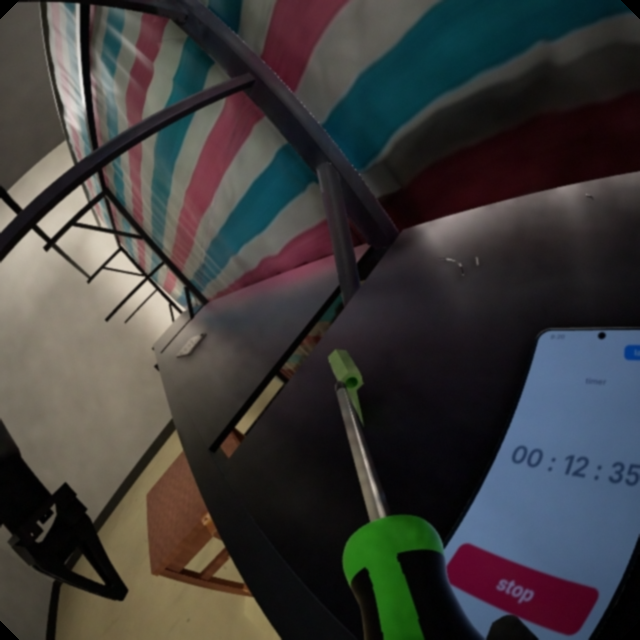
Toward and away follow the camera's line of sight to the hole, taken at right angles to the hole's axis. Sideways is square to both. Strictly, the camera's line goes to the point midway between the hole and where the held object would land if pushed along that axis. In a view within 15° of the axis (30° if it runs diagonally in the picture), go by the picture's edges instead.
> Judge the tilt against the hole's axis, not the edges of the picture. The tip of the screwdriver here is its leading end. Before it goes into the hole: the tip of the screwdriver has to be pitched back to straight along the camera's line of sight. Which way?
Toward the lens
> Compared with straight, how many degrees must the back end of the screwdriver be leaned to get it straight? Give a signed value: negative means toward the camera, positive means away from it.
+13°
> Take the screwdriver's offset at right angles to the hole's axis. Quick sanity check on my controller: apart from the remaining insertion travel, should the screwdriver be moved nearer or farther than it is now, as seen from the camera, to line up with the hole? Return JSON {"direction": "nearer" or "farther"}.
{"direction": "farther"}
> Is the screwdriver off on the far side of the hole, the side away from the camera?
No
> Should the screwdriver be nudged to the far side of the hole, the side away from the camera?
Yes
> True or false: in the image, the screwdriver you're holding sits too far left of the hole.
True
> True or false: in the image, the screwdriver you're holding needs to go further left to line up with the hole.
False
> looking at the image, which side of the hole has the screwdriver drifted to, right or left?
left
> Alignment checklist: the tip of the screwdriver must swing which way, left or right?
left
